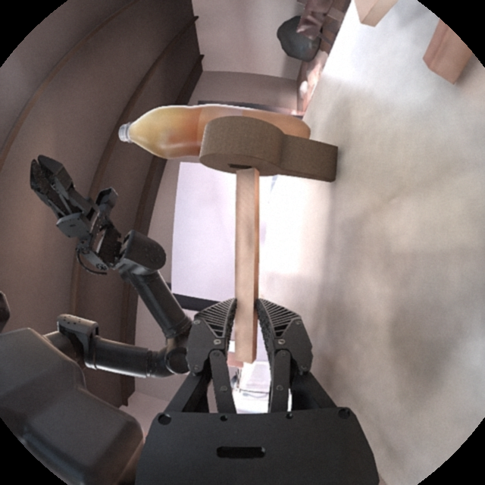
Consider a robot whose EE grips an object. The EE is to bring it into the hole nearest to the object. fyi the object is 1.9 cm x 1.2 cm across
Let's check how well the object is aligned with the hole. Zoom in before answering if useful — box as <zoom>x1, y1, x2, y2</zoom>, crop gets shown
<zoom>180, 130, 290, 240</zoom>
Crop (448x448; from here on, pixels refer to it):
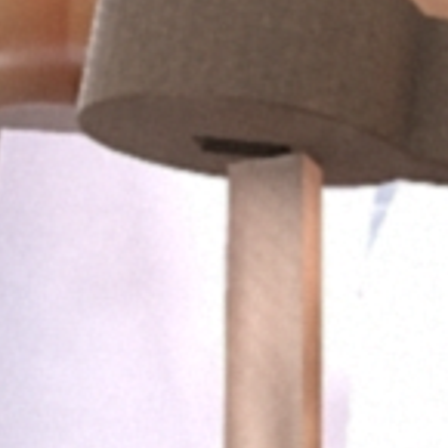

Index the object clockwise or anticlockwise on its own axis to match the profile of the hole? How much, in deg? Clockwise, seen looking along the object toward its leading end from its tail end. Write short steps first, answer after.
Across its leading end, its midline runs from (239,172) to (312,161)
Matched to the hole, that would run from (235,167) to (315,166)
So it's rolled about 19° anticlockwise
So: clockwise, 19°

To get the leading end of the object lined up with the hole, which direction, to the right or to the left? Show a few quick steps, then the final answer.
Leading end at (275,166), hole at (243,148)
Gap along the axis ≈ 3.0 mm
Pushed straight in, it lands at (277,155)
Its miss has a component of 34.1 px to the right
Scale that way ≈ 4.23 px/mm
Offset = 34.1 / 4.23 = 8.1 mm
So: left

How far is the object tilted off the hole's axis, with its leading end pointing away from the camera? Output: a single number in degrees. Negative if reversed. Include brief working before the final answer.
If it were straight, the object would be seen about 77° from end-on
It's seen about 69° from end-on
Its tail end leans 77 - 69 = 8° nearer to the camera, so its leading end points further from the camera
So: 8
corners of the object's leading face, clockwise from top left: (228,164), (303,152), (321,169), (250,180)
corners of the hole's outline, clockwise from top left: (190,135), (288,145), (293,161), (202,151)
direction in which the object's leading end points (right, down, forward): [0.01, -1.00, 0.02]
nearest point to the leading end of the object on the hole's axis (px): (241,160)
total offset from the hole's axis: 8.2 mm
